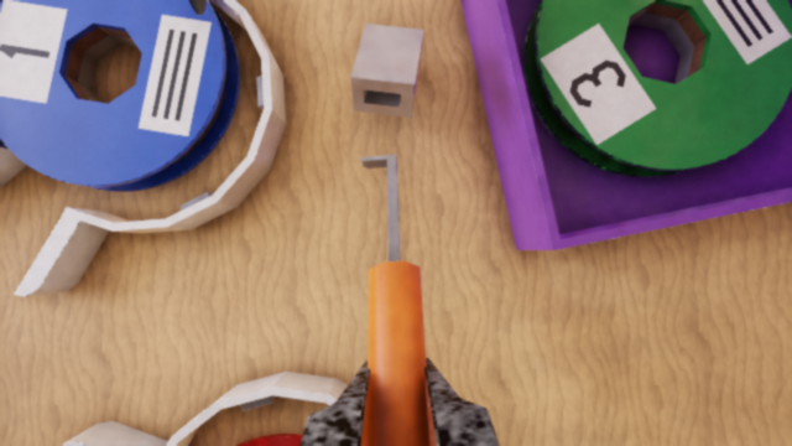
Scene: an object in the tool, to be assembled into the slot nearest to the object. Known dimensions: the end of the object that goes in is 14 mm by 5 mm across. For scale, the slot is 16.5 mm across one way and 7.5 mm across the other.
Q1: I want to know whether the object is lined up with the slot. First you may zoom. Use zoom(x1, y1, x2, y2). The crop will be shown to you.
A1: zoom(240, 70, 480, 310)
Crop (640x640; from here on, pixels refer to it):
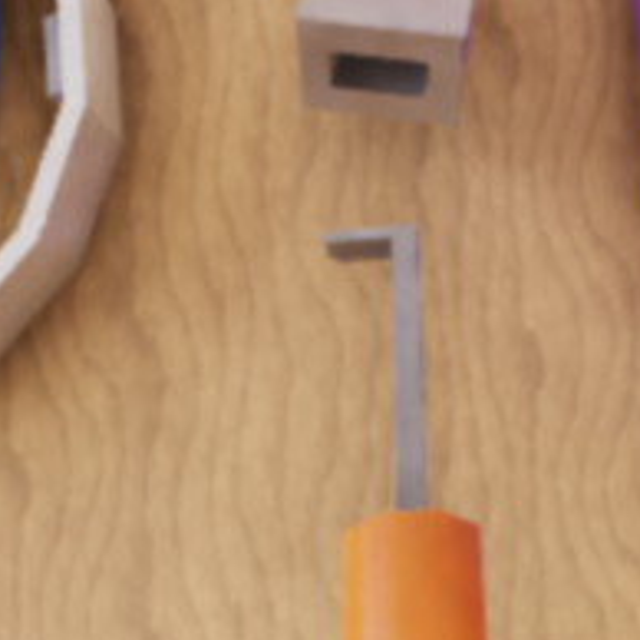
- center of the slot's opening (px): x=378, y=75
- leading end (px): x=371, y=237
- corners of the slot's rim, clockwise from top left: x=328, y=51, x=429, y=62, x=427, y=98, x=330, y=86
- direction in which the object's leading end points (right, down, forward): [-0.03, -0.85, 0.52]
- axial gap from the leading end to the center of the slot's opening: 32.2 mm
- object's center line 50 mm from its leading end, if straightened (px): x=310, y=538
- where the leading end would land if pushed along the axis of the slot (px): x=401, y=88

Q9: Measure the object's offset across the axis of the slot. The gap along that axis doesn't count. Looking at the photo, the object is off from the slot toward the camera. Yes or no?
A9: No

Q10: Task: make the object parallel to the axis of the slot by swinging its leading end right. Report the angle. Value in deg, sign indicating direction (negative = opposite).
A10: +9

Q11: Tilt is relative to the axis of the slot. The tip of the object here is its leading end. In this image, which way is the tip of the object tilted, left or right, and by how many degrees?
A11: Left, 9 degrees

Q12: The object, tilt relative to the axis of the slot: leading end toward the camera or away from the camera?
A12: away

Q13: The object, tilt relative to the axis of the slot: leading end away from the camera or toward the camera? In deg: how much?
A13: away, 2°
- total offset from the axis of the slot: 4.4 mm
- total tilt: 9°
